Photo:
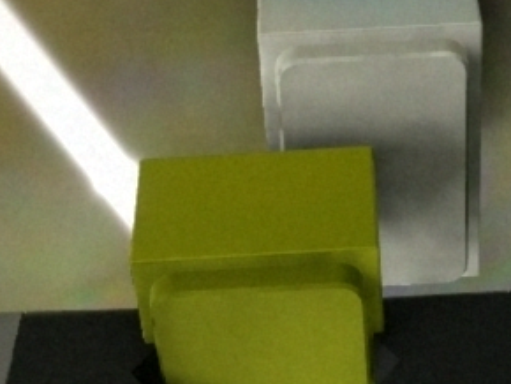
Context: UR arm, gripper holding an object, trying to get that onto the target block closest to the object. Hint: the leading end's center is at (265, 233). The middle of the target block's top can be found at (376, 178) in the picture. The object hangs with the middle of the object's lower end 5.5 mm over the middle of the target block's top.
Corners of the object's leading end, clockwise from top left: (138, 158), (372, 144), (381, 302), (167, 315)
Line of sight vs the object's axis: 46°
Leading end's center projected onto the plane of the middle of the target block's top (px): (265, 184)
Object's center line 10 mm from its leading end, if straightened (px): (264, 334)
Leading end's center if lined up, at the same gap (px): (380, 227)
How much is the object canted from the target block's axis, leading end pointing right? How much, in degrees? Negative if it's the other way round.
0
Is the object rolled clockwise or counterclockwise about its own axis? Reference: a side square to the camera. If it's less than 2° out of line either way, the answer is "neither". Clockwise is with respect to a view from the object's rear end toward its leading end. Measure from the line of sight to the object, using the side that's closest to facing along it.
Counterclockwise
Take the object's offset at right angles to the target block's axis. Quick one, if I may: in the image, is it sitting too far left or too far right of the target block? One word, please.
left
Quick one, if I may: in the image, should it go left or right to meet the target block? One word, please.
right
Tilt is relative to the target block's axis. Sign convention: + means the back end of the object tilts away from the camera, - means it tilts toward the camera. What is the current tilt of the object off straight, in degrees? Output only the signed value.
+5
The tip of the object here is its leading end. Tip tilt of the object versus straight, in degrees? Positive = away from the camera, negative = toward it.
-5°
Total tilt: 5°
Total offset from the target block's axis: 8.1 mm
